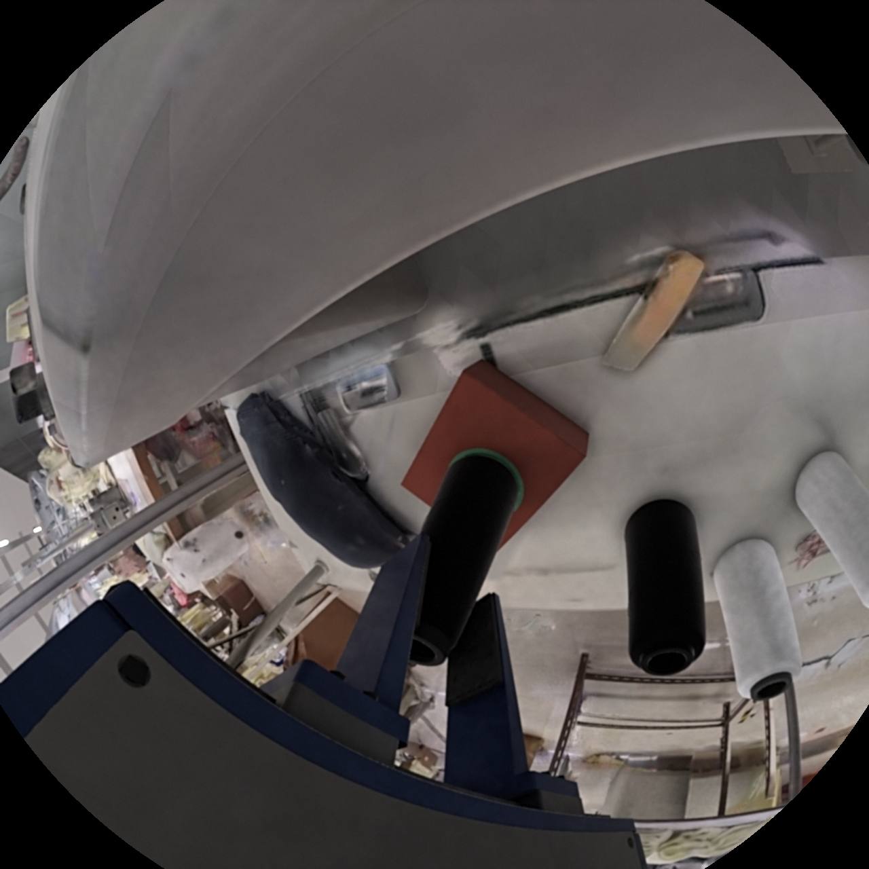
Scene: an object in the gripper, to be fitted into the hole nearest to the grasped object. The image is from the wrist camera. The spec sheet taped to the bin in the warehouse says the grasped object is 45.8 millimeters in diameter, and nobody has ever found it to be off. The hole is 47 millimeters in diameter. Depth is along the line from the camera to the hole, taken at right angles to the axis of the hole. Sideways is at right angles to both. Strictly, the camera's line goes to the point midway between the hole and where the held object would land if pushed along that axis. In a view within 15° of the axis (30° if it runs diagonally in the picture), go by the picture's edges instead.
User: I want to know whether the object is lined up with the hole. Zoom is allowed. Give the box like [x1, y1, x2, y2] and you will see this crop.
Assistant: [270, 360, 630, 720]
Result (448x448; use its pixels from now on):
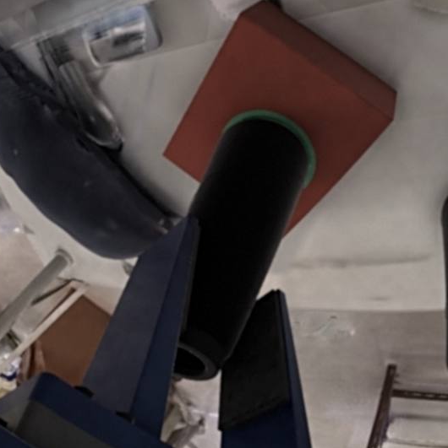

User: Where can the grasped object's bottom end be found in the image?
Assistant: [264, 155]

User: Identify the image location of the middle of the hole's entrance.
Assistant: [266, 156]

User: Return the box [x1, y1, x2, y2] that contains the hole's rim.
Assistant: [224, 115, 310, 194]

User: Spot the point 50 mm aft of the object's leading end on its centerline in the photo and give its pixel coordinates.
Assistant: [235, 224]

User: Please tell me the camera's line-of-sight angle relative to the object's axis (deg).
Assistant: 37.0°

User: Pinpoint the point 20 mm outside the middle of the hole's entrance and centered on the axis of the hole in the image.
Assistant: [252, 177]

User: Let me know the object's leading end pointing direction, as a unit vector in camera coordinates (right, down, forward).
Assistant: [0.34, -0.44, 0.83]

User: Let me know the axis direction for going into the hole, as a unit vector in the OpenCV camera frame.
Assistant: [0.44, -0.38, 0.81]

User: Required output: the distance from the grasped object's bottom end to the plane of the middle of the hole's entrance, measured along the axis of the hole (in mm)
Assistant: 10.1 mm

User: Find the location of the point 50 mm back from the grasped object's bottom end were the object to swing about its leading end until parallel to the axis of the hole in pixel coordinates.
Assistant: [222, 216]

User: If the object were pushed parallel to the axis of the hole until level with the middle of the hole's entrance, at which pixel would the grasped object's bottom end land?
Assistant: [270, 145]

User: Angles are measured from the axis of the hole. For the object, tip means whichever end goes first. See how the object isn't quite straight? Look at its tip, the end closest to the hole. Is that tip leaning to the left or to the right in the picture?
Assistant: Left

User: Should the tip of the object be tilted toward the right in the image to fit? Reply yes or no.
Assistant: yes

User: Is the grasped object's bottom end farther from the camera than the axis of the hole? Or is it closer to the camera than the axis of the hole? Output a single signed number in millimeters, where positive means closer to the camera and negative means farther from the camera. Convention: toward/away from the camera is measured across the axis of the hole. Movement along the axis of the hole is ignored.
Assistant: 7.7

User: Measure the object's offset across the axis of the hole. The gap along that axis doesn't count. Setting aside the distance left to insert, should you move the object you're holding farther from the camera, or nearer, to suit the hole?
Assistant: Farther
